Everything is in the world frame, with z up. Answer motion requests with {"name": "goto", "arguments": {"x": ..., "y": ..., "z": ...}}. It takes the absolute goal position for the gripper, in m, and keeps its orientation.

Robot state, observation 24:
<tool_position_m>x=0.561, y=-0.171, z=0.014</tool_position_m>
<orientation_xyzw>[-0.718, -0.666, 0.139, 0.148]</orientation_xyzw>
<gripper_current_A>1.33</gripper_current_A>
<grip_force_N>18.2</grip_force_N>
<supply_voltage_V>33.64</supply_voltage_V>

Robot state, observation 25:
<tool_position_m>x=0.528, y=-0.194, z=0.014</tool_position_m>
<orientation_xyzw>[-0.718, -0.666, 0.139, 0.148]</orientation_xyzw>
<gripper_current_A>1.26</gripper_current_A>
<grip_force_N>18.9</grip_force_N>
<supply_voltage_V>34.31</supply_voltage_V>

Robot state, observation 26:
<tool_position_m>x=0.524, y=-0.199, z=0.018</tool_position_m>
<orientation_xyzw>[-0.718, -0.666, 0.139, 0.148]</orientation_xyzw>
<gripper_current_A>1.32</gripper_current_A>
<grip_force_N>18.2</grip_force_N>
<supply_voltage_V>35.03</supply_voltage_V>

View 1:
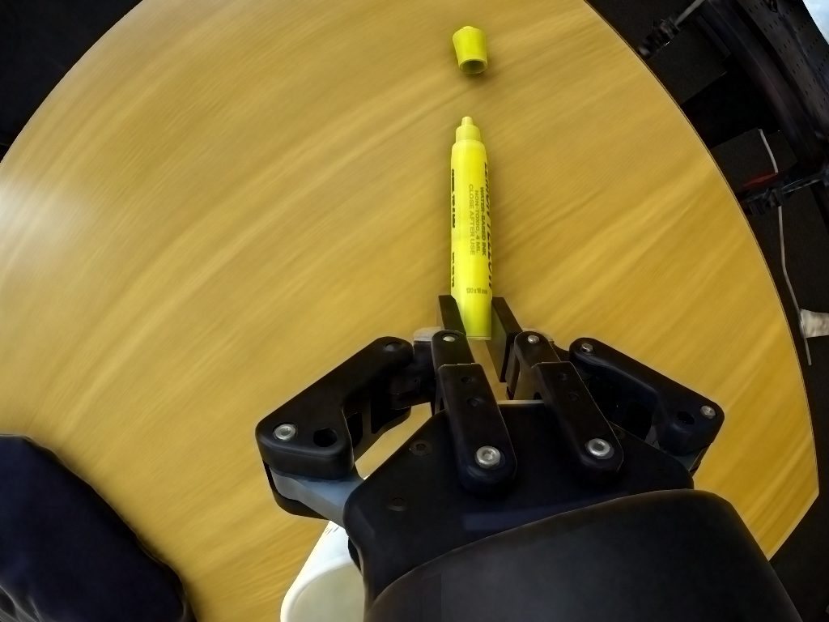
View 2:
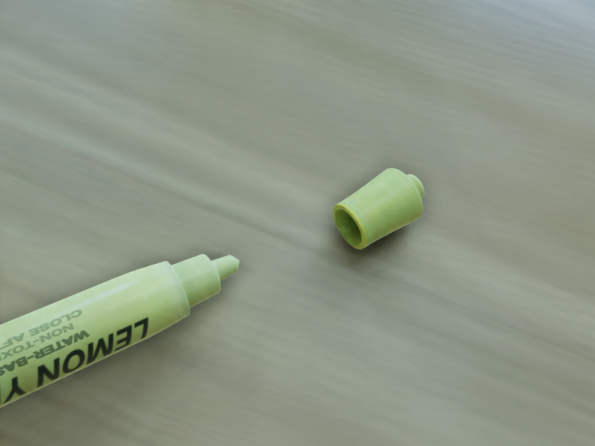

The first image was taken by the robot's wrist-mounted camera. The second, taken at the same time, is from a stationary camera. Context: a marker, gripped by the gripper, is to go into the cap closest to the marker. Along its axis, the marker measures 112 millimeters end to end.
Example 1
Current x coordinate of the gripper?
0.524 m
